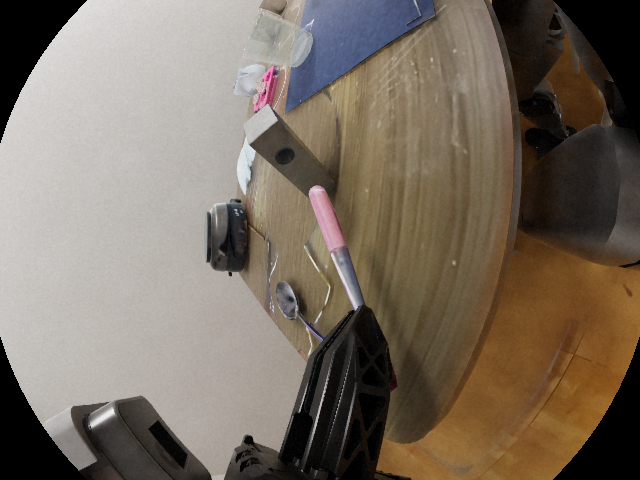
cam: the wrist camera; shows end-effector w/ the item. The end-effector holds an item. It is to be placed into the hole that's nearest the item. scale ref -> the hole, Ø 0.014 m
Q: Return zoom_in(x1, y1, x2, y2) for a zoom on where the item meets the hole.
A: zoom_in(260, 120, 380, 240)
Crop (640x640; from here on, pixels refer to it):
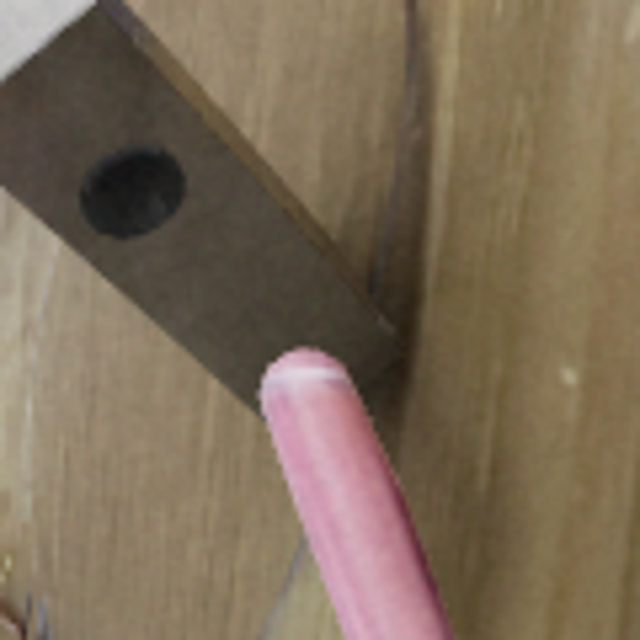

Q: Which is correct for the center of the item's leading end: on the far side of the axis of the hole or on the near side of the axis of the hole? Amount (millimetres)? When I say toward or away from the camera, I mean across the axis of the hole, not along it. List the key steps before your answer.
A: Leading end at (294, 363), hole at (132, 192)
Gap along the axis ≈ 33.3 mm
Pushed straight in, it lands at (211, 213)
Its miss has a component of 54.1 px to the far side
Scale that way ≈ 6.12 px/mm
Offset = 54.1 / 6.12 = 8.8 mm
So: far side, 8.8 mm

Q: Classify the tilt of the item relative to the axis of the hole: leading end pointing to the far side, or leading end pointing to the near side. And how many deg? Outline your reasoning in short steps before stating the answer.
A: If it were straight, the item would be seen about 44° from end-on
It's seen about 52° from end-on
Its back end leans 52 - 44 = 8° to the far side, so its leading end points to the near side
So: near side, 8 degrees

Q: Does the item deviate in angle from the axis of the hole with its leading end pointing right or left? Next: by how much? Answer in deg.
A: right, 6 degrees
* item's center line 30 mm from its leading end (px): (377, 581)
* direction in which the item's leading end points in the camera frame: [-0.29, -0.85, 0.43]
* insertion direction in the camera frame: [-0.35, -0.76, 0.55]
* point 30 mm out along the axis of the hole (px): (197, 327)
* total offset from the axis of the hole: 11.8 mm
